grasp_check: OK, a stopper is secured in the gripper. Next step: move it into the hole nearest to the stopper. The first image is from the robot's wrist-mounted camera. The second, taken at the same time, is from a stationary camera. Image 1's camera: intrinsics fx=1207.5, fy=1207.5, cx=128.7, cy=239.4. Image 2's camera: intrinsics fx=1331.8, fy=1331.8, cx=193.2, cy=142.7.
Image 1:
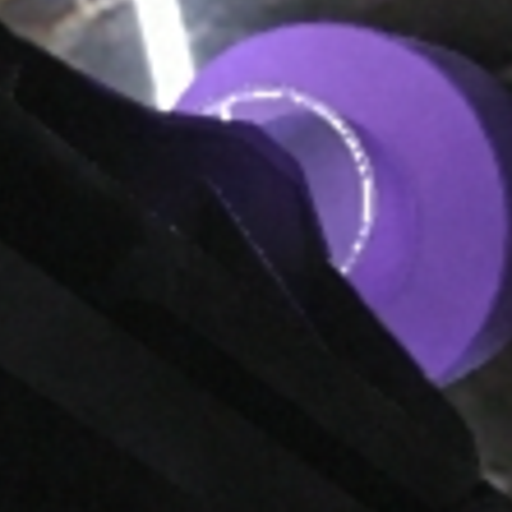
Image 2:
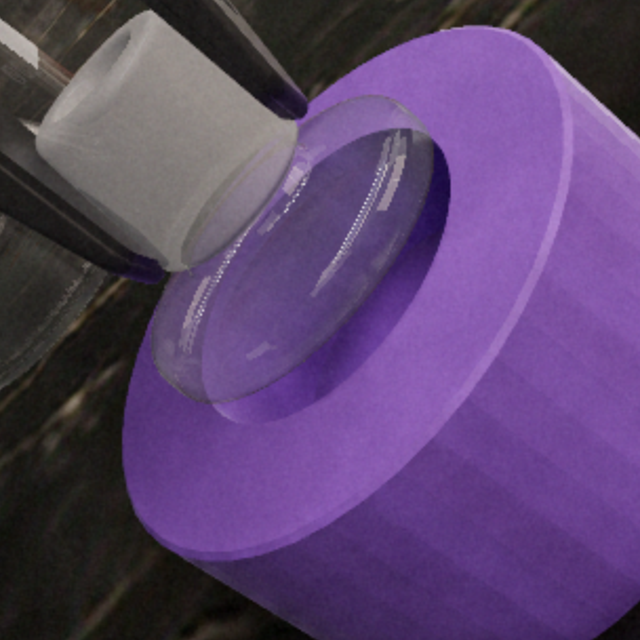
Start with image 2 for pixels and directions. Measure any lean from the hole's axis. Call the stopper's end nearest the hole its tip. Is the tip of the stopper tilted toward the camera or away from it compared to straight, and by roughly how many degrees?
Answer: Toward the camera, 7°
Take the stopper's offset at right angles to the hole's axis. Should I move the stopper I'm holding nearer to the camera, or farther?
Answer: I should move it farther.
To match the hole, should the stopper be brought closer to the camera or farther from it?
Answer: Farther
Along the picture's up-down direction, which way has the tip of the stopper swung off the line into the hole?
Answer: Downward
